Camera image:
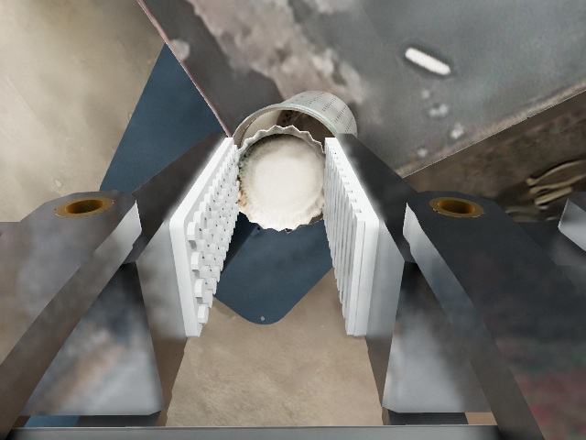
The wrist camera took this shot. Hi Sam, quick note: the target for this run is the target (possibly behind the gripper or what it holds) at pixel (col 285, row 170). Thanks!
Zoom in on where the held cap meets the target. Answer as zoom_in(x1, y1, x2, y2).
zoom_in(170, 40, 400, 270)
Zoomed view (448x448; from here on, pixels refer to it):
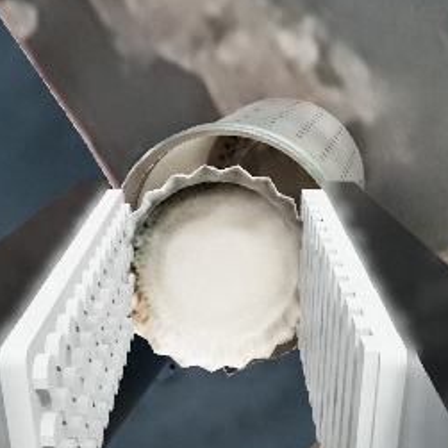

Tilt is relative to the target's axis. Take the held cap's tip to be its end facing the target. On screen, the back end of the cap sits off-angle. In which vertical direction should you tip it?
Down

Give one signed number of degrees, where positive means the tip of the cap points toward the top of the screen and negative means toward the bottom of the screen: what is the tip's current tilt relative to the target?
-4

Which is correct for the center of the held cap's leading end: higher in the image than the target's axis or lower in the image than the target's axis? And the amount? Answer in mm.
0.1 mm higher

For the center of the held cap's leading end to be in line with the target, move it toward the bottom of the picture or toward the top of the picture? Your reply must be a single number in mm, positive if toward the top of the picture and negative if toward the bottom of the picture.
-0.1
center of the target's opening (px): [225, 253]
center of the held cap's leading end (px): [216, 264]
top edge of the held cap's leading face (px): [215, 175]
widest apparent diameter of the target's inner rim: 240 px
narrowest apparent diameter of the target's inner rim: 221 px
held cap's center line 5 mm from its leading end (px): [215, 272]
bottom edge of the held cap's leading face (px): [217, 345]
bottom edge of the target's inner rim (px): [226, 361]
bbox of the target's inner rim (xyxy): [113, 130, 344, 361]
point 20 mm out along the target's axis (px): [188, 298]
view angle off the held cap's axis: 14°
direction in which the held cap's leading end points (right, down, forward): [-0.01, -0.35, 0.94]
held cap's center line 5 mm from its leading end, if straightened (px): [207, 274]
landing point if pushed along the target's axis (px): [225, 253]
